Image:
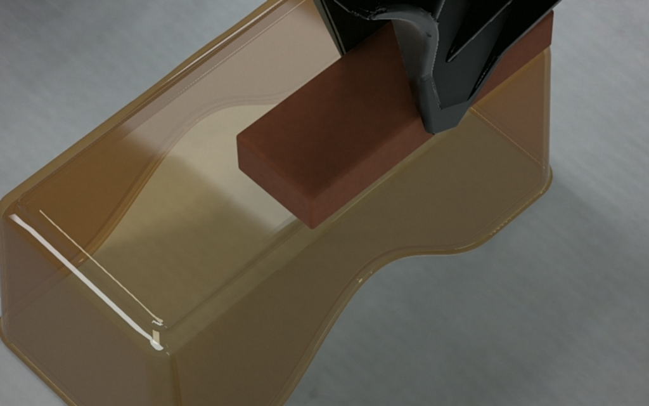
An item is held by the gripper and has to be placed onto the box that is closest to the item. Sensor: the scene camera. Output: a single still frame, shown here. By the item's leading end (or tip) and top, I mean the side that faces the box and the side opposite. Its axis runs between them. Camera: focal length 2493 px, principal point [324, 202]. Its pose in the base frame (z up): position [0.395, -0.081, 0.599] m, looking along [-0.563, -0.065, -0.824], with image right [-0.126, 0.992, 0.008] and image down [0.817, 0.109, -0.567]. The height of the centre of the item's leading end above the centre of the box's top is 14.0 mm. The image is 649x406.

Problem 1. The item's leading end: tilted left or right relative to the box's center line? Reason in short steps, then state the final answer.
Leading end at [397, 105]
10 mm back along its center line: [397, 82]
If it were straight, that would be at [398, 83]
The difference has a component of 1.0 px left
At about 3.77 px/mm, that's 1.0 / 3.77 = 0.3 mm
Its top leans asin(0.3 / 10) = 2° that way, so its leading end points right
Final answer: right
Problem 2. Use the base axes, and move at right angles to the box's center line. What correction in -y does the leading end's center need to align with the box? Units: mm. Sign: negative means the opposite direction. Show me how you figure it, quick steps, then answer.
Move right ≈ -31.8 mm, along [-0.11, 0.99, 0.00]
Move away from the camera ≈ 6.7 mm, along [-0.99, -0.11, 0.00]
y: -31.8 × 0.99 + 6.7 × -0.11 = -32.2 mm
Final answer: +32.2
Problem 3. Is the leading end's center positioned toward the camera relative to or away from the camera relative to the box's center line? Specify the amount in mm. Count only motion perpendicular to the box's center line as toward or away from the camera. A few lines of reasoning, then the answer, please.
Leading end at [397, 105], box at [280, 114]
Gap along the axis ≈ 14.0 mm
Pushed straight on, it lands at [395, 136]
Its miss has a component of 19.8 px toward the camera
Scale that way ≈ 2.95 px/mm
Offset = 19.8 / 2.95 = 6.7 mm
Final answer: toward, 6.7 mm
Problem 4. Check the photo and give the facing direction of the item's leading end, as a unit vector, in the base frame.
[0.04, 0.03, -1.00]
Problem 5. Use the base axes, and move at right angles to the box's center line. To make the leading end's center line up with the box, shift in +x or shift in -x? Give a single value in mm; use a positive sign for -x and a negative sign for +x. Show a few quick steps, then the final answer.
Move right ≈ -31.8 mm, along [-0.11, 0.99, 0.00]
Move away from the camera ≈ 6.7 mm, along [-0.99, -0.11, 0.00]
x: -31.8 × -0.11 + 6.7 × -0.99 = -3.1 mm
Final answer: +3.1
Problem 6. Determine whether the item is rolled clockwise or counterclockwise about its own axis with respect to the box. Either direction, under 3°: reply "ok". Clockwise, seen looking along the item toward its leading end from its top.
ok
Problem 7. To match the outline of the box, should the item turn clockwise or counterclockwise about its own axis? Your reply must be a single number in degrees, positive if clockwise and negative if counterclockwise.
-1
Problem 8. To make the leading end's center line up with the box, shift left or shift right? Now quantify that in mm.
left, 31.8 mm
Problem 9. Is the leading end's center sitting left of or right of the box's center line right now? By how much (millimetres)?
right, 31.8 mm
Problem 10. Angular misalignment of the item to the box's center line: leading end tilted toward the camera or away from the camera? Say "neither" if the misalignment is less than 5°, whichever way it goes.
neither
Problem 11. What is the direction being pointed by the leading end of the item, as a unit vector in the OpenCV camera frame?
[0.02, 0.60, 0.80]
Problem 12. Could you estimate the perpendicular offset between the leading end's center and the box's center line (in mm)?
32.5 mm
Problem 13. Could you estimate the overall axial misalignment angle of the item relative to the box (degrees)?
3°
